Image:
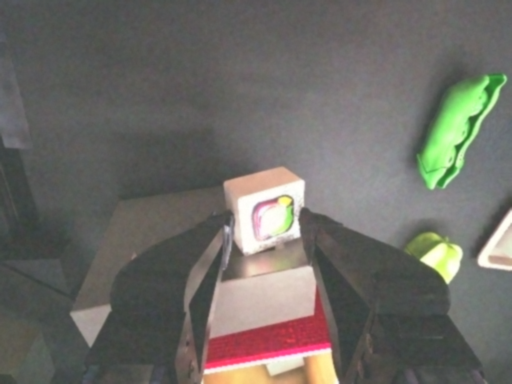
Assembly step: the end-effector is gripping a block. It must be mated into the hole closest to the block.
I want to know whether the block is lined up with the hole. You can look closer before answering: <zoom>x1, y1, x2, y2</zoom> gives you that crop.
<zoom>190, 140, 380, 330</zoom>
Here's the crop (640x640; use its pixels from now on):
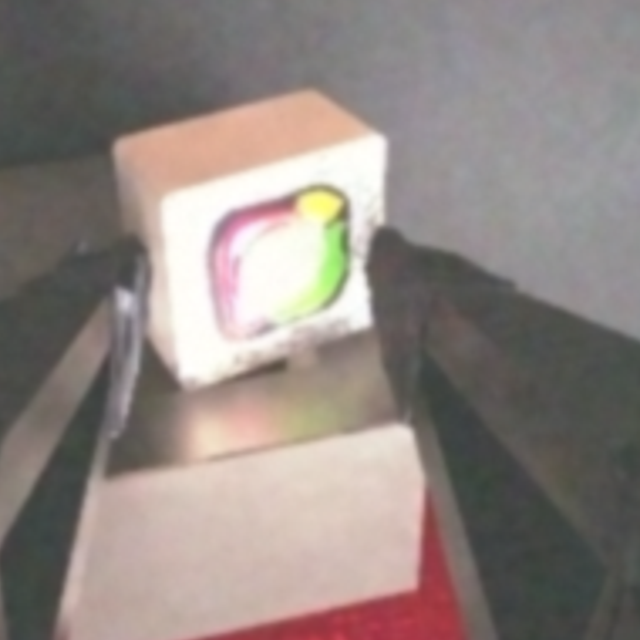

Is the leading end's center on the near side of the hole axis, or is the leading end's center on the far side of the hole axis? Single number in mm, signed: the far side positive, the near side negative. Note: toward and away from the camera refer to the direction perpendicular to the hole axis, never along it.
+1.3

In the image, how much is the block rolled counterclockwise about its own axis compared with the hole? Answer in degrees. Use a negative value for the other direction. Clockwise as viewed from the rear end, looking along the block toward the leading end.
+14

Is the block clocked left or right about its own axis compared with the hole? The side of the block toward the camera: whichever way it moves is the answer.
Right

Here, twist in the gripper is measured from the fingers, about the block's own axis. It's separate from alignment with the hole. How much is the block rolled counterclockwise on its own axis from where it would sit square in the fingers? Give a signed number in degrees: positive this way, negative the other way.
+26

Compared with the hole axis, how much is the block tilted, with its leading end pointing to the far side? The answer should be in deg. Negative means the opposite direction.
-1

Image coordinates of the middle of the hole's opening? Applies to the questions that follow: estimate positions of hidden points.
x=192, y=341

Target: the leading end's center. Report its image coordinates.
x=256, y=323

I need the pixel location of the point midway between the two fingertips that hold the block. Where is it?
x=256, y=249

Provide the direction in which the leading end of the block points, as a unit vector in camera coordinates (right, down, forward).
[0.05, 0.87, 0.49]

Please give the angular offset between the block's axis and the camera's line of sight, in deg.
52

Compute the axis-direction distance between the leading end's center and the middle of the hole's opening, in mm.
1.8

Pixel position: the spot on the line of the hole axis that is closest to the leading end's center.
x=192, y=333

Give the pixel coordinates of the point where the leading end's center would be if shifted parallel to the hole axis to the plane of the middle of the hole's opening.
x=256, y=331

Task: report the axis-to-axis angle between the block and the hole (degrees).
1

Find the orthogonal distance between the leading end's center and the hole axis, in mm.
11.2
